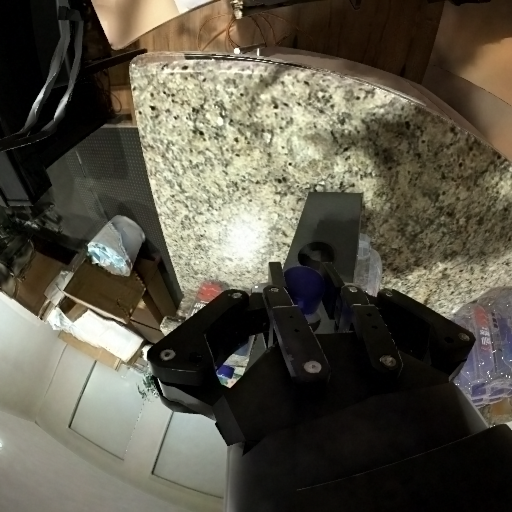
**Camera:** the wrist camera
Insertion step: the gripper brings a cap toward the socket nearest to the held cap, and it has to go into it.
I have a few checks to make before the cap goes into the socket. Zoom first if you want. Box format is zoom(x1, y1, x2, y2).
zoom(260, 270, 370, 380)
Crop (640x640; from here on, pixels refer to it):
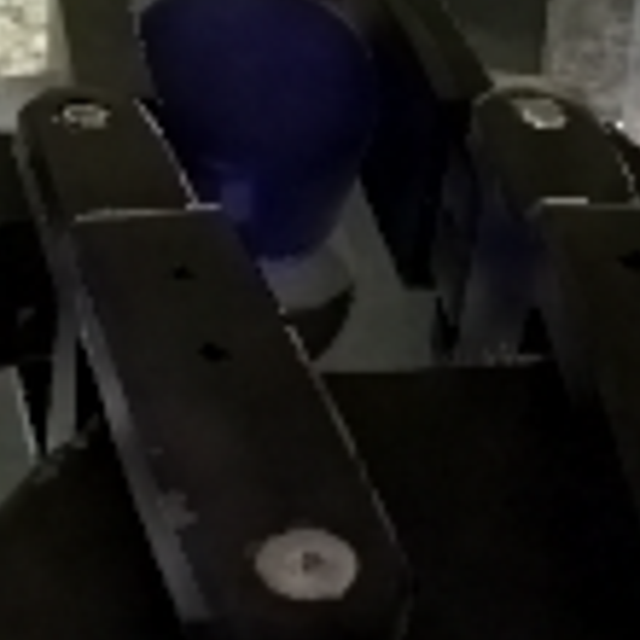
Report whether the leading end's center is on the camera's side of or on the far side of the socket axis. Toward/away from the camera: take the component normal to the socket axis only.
camera's side
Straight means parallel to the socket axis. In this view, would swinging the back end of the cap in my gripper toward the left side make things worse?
No
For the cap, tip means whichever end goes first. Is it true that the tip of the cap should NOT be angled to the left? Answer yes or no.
yes
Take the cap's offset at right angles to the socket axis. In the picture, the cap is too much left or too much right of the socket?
Too much right
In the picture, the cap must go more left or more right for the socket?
More left
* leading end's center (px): (222, 176)
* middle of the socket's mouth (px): (226, 281)
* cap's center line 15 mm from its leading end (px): (245, 92)
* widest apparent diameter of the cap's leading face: 251 px
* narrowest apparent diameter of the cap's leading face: 196 px
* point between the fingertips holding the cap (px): (225, 40)
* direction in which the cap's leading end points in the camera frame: [-0.04, 0.73, 0.68]
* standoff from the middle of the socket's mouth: 31.1 mm
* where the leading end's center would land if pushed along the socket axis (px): (253, 297)
